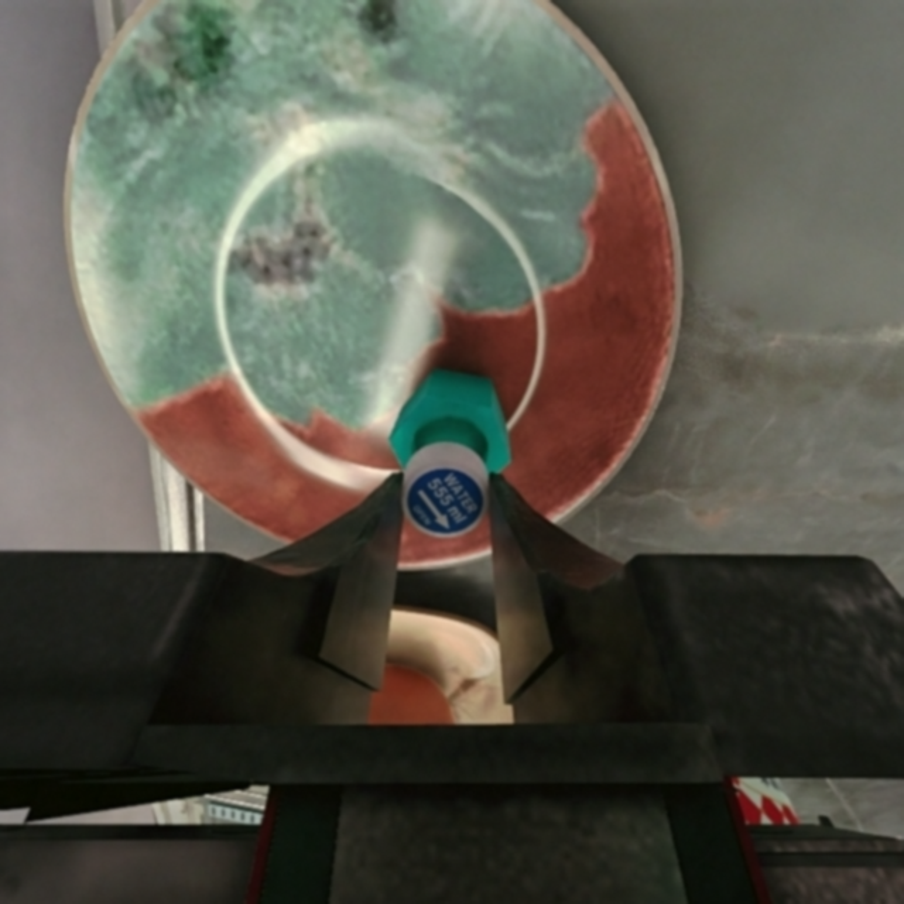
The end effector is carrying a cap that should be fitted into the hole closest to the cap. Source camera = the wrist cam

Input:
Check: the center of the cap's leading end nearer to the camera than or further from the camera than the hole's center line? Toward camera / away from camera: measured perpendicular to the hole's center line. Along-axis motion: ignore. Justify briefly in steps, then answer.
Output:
Leading end at [445, 480], hole at [449, 451]
Gap along the axis ≈ 18.4 mm
Pushed straight in, it lands at [449, 454]
Its miss has a component of 3.3 px further from the camera
Scale that way ≈ 2.16 px/mm
Offset = 3.3 / 2.16 = 1.5 mm
So: further
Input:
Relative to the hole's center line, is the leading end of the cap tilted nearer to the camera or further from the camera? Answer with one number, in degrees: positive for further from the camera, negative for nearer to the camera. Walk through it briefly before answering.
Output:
If it were straight, the cap would be seen about 35° from end-on
It's seen about 29° from end-on
Its back end leans 35 - 29 = 6° nearer to the camera, so its leading end points further from the camera
So: 6
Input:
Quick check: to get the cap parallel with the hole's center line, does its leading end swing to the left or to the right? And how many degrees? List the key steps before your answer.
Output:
Leading end at [445, 480]
10 mm back along its center line: [445, 494]
If it were straight, that would be at [443, 497]
The difference has a component of 1.6 px to the right
At about 2.96 px/mm, that's 1.6 / 2.96 = 0.5 mm
Its back end leans asin(0.5 / 10) = 3° that way, so its leading end points to the left
So: right, 3°
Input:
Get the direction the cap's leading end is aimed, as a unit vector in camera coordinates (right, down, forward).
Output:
[0.00, -0.41, 0.91]
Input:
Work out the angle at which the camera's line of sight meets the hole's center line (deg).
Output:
31°
